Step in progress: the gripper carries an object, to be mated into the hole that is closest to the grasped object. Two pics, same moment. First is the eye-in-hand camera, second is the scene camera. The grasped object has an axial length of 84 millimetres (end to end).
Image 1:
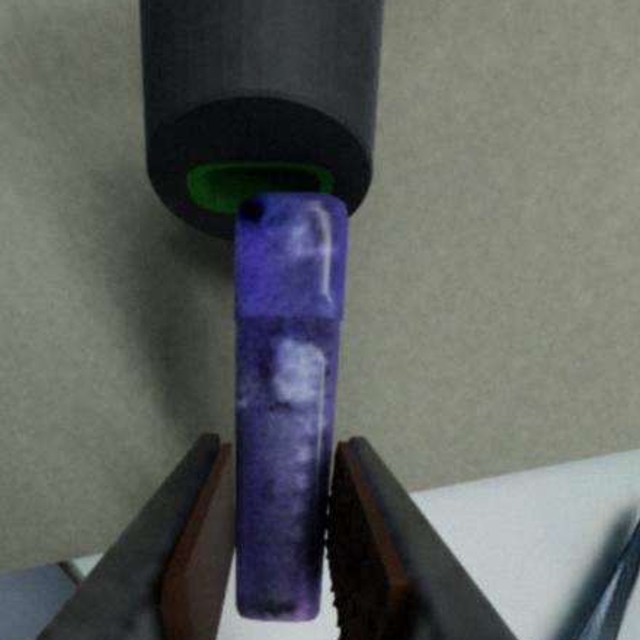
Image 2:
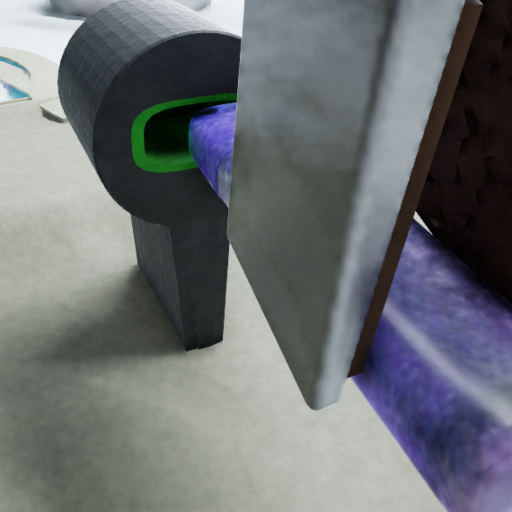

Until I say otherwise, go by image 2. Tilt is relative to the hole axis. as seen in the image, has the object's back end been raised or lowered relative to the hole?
it's been lowered.
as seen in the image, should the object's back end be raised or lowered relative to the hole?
it should be raised.
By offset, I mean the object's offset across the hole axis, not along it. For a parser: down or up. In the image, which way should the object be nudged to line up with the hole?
down
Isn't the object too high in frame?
Yes
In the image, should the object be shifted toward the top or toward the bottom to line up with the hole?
Toward the bottom
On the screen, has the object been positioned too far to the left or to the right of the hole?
It has been positioned too far to the right.
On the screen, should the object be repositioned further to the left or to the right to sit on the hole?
It should be repositioned further to the left.
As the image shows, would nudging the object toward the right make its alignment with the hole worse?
Yes
